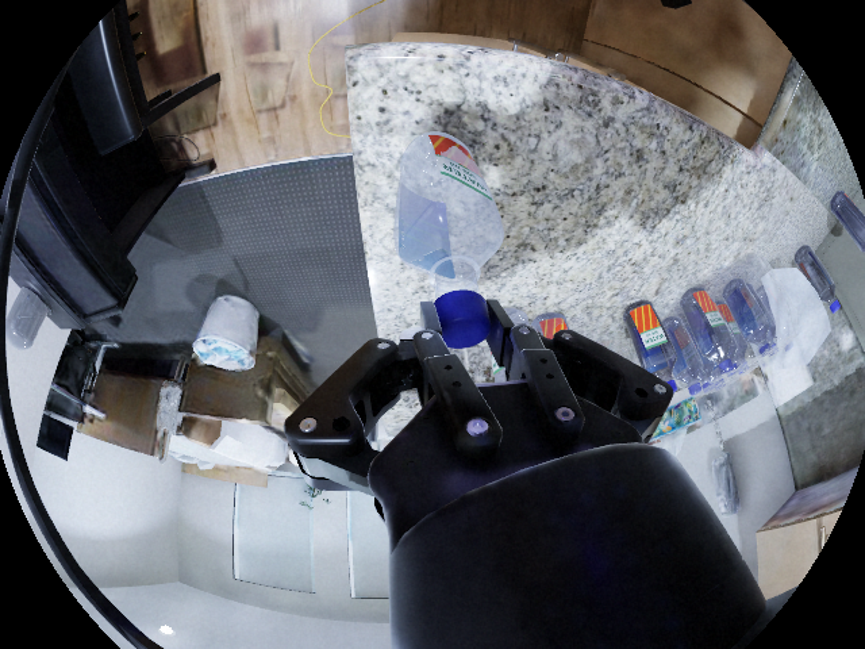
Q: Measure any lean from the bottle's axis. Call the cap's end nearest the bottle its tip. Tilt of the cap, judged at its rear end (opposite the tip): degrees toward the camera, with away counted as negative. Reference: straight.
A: 4°

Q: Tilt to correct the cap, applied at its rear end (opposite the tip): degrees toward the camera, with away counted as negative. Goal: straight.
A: -4°

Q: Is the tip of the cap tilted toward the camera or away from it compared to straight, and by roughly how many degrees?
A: Away from the camera, 4°

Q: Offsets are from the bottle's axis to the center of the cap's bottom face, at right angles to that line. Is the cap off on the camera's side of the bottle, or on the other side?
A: the other side

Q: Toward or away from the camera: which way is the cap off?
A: Away from the camera

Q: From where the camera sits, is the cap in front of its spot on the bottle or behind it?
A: behind
